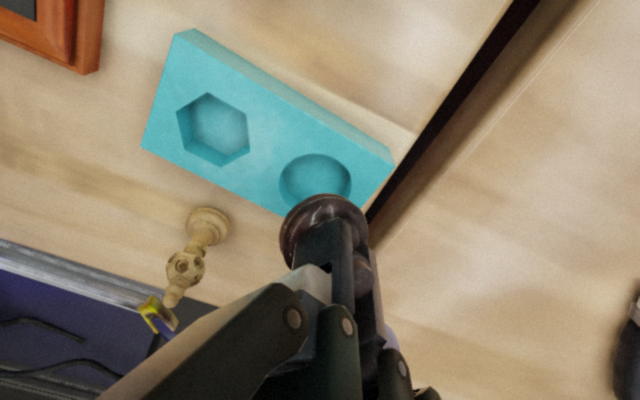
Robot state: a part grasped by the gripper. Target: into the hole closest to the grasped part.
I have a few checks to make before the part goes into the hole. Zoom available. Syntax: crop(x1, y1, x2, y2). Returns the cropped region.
crop(190, 70, 440, 320)
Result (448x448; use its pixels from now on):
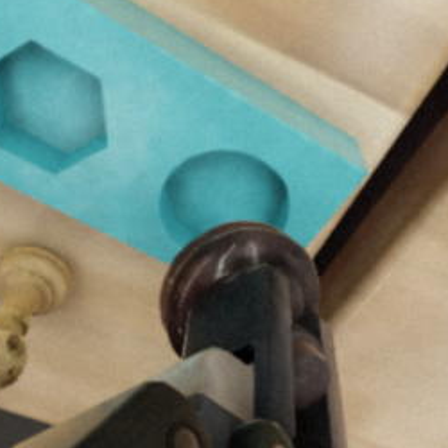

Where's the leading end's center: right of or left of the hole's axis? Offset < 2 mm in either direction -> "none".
Right

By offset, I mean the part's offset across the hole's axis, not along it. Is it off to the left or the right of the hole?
right

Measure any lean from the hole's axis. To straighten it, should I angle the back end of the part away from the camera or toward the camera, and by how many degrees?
Away from the camera, 14 degrees

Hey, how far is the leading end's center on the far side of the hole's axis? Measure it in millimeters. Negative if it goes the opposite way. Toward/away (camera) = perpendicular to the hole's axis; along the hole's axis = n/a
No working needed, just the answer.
-3.7

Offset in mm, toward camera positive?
3.7 mm

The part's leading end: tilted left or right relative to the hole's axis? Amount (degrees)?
Left, 20°

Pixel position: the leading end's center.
x=233, y=290

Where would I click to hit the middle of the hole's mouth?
x=224, y=209

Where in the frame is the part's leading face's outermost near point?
x=232, y=218

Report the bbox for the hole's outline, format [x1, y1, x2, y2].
[159, 149, 289, 261]

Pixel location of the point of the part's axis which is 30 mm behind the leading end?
x=284, y=358

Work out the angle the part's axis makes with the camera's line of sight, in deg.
33°

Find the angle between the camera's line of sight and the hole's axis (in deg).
31°

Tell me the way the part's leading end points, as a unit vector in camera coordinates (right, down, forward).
[-0.33, -0.34, 0.88]

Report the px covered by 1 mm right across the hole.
3.3

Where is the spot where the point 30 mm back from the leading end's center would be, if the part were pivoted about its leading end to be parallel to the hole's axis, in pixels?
x=227, y=389

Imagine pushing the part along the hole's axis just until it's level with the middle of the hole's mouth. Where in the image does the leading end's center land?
x=238, y=199

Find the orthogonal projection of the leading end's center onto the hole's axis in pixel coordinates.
x=215, y=301

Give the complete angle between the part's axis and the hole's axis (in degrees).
24°
